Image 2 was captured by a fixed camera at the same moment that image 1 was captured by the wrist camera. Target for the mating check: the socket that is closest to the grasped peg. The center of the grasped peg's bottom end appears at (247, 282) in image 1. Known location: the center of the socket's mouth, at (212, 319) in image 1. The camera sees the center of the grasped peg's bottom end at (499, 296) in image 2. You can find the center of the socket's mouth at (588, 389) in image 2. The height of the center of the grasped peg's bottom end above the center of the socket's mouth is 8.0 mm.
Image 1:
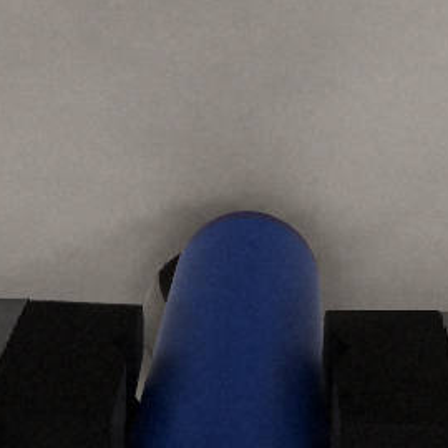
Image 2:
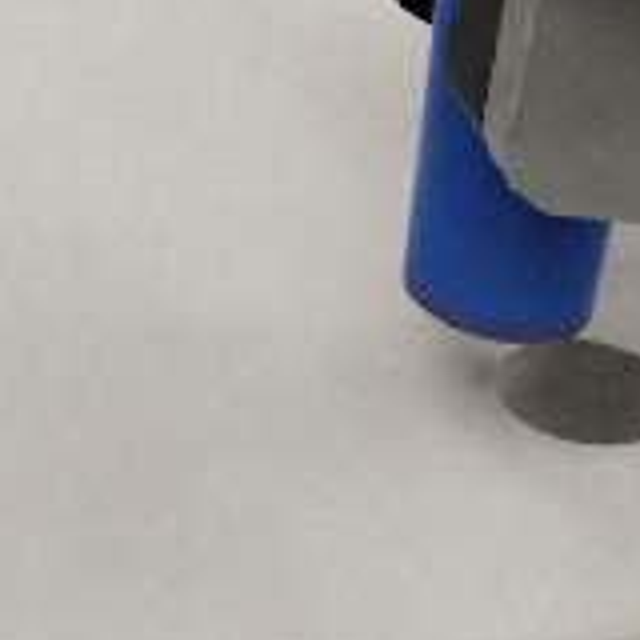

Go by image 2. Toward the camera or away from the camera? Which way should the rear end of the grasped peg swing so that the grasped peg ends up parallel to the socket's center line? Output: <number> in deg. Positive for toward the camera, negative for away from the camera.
2
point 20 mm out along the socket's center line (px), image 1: (195, 412)
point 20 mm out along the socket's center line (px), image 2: (613, 207)
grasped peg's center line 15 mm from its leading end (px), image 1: (240, 358)
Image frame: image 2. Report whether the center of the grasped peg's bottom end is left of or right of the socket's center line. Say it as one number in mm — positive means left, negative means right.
8.5
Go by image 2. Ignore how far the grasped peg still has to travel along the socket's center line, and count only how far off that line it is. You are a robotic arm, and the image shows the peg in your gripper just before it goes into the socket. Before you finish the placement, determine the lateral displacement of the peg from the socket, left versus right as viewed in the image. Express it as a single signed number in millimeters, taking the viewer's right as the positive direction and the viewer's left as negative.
-8.5 mm
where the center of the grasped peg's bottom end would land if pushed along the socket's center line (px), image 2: (494, 367)
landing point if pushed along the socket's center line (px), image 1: (250, 255)
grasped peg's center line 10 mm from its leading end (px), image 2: (515, 200)
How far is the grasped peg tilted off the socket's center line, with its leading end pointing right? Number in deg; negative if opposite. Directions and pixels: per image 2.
-3
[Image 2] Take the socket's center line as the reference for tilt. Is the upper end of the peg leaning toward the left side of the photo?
No
